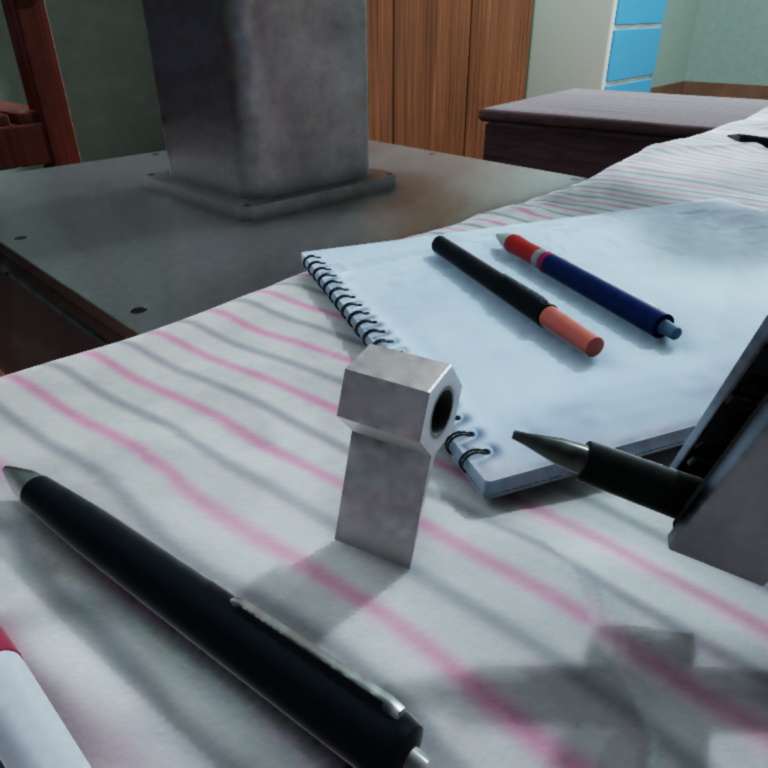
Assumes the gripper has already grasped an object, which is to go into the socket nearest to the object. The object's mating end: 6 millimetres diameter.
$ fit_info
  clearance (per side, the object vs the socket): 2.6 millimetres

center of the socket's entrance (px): x=442, y=412
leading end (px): x=513, y=434
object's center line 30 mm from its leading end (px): x=644, y=482
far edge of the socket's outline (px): x=449, y=414
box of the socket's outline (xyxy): [431, 389, 452, 435]
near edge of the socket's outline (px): x=433, y=409
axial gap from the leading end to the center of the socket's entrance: 17.6 mm
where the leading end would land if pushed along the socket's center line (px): x=442, y=413
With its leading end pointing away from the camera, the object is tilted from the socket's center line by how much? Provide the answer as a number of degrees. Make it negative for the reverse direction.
-19
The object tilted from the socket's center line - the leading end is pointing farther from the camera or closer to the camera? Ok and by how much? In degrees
closer, 19°
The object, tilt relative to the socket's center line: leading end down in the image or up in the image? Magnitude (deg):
up, 4°
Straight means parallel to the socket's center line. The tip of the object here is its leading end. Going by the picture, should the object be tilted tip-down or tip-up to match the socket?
tip-down
